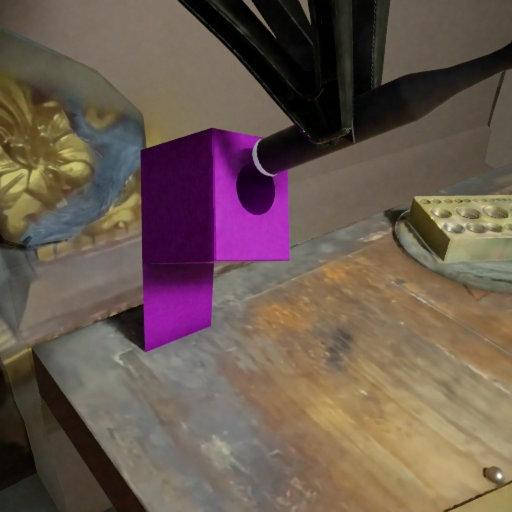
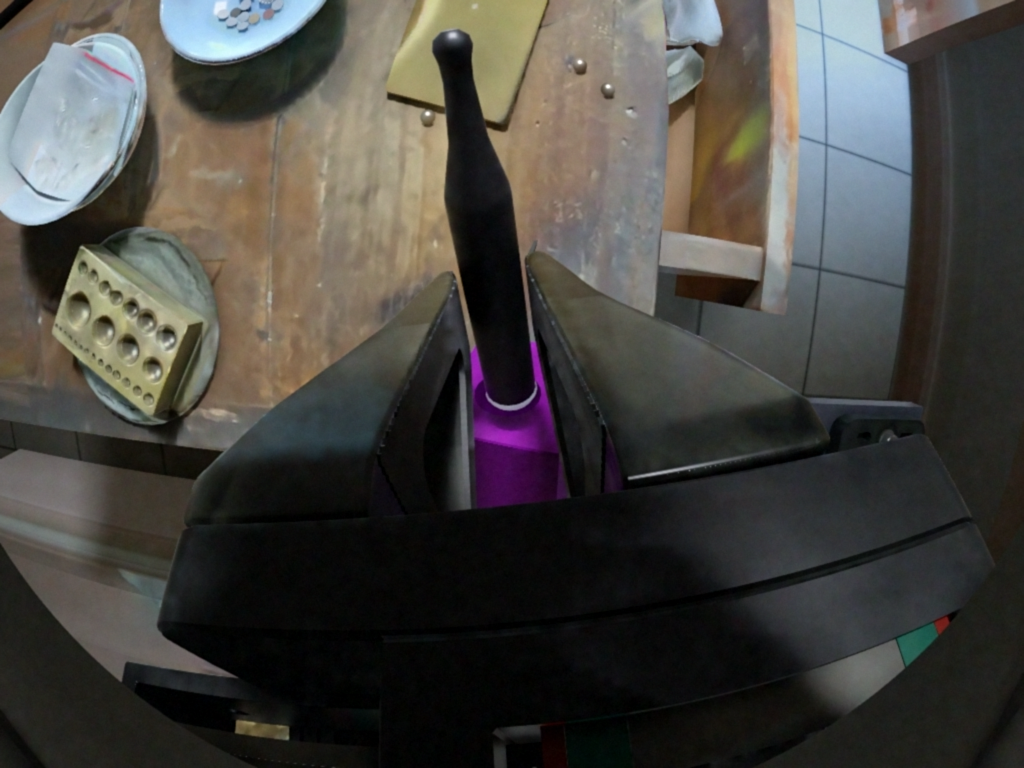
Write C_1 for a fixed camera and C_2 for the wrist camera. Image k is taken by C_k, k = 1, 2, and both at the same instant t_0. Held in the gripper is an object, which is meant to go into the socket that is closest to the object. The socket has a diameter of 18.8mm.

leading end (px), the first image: (262, 159)
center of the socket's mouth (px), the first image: (256, 188)
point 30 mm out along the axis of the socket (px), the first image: (320, 177)
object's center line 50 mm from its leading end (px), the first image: (389, 107)
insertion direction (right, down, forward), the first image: [-0.68, 0.03, 0.73]
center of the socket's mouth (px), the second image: (507, 392)
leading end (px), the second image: (512, 395)
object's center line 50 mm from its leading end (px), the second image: (483, 228)
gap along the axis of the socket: 0.008 m
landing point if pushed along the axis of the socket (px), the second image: (512, 416)
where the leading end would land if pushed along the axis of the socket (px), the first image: (247, 162)
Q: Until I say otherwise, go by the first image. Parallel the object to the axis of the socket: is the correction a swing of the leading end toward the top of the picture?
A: yes
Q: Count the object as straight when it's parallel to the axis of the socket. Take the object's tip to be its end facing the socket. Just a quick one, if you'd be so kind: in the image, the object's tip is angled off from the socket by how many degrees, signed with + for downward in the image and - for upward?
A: +8°
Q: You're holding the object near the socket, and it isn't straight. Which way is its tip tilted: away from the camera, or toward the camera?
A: toward
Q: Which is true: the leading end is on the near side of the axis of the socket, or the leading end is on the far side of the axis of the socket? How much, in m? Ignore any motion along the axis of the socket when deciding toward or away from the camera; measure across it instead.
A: near side, 0.002 m
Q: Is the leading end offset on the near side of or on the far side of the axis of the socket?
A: near side
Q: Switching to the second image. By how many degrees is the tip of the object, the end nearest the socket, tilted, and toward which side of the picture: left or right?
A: 5° to the right
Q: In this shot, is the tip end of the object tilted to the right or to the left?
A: It's tilted to the right.
